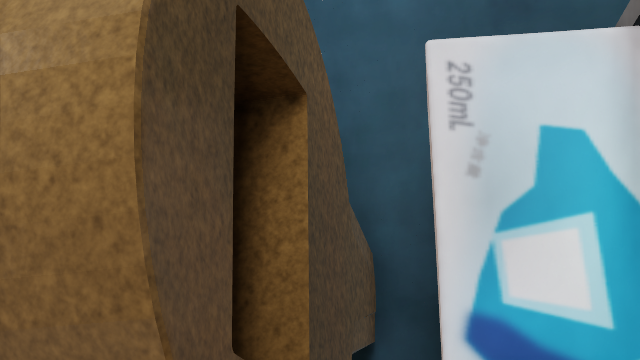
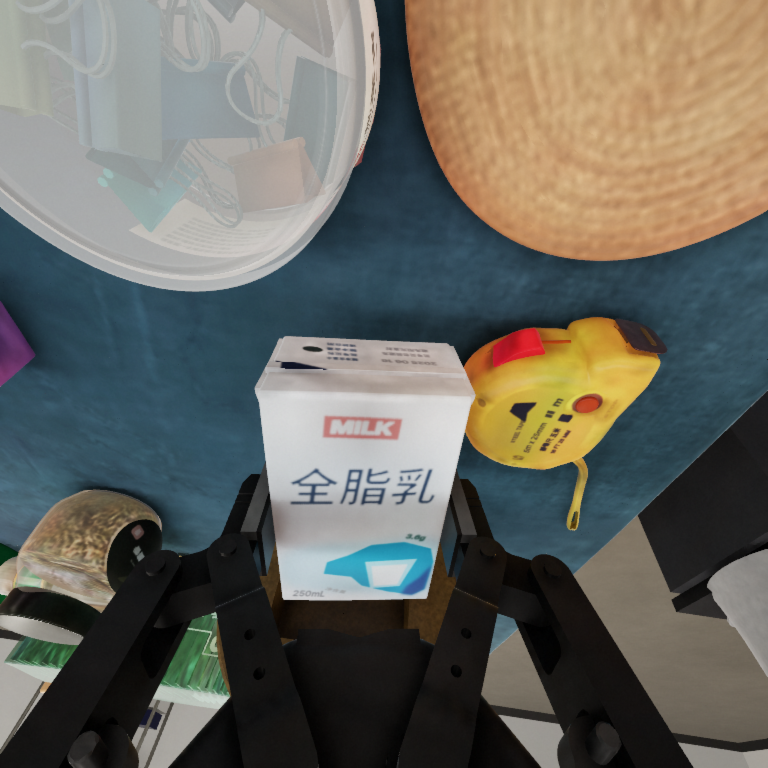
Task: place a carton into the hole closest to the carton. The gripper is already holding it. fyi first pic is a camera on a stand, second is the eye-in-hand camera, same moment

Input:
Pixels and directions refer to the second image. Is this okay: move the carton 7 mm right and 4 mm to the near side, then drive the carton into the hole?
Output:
Not yet. That move goes the wrong way. Tilt the carton's rear end 11° to the near side, pivoting on its leading end. Twist it 7° clockwise, as seen from its rear end. Shift the carton 7 mm left and 4 mm to the near side. Then slide it straight in.
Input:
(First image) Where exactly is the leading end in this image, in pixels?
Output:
[434, 224]
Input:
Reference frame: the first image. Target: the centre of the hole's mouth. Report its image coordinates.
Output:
[274, 203]
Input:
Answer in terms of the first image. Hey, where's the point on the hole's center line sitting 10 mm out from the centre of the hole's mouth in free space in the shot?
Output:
[321, 198]
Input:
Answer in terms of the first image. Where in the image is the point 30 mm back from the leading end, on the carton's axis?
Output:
[588, 216]
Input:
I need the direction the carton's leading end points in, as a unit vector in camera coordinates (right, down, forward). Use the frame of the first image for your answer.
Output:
[-0.99, 0.06, 0.09]
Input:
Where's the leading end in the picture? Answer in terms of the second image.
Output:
[356, 559]
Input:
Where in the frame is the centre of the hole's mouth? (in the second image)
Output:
[342, 594]
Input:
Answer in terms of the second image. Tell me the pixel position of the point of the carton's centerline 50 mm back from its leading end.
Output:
[360, 484]
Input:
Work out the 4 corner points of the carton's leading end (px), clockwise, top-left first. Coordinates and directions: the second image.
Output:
[296, 523], [417, 525], [427, 601], [281, 601]
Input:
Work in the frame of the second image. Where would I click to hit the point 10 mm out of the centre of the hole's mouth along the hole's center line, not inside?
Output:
[342, 587]
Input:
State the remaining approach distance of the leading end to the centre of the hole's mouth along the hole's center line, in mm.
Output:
31 mm
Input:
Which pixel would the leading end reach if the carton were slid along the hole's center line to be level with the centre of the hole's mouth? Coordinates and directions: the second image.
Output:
[356, 584]
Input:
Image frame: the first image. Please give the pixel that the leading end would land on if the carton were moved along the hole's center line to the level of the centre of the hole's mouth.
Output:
[283, 239]
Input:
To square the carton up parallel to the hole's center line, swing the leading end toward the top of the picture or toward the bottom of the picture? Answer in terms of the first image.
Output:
Down
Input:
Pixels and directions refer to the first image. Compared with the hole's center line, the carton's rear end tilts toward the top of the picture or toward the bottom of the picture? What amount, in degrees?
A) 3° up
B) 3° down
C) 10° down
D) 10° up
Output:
B
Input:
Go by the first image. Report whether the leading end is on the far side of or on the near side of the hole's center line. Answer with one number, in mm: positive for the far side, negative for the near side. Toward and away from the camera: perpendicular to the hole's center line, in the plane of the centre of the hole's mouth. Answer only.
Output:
+3
